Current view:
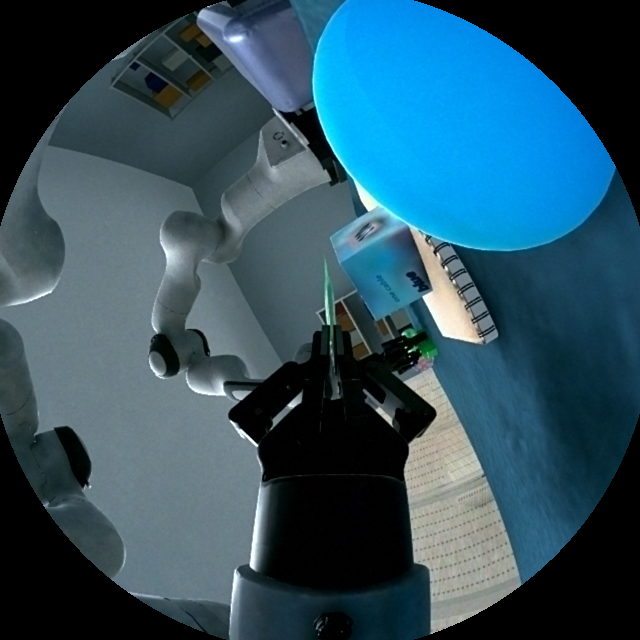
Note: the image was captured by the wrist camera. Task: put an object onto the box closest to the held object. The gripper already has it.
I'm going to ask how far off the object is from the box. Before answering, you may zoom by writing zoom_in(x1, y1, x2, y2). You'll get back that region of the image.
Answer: zoom_in(240, 180, 450, 390)
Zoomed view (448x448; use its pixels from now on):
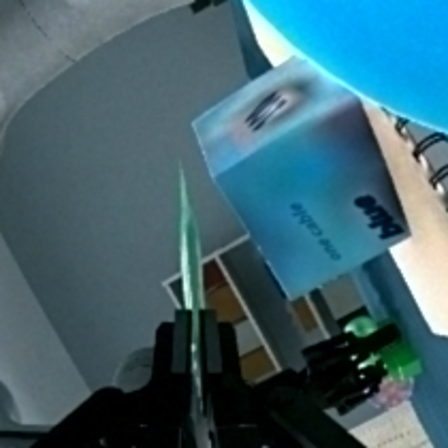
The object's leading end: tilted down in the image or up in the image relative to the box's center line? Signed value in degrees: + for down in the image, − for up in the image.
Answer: 25
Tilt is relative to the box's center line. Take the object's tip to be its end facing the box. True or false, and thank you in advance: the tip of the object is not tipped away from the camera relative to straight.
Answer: False
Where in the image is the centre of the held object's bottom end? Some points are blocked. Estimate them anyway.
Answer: (201, 268)
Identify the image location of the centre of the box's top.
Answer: (239, 206)
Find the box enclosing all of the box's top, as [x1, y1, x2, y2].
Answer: [190, 120, 293, 306]
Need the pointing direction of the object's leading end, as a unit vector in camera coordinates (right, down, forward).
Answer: [1.00, -0.08, -0.03]
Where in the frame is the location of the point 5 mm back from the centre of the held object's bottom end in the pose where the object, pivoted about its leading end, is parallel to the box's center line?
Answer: (192, 273)
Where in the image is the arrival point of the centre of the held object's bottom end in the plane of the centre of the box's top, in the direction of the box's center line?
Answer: (256, 237)
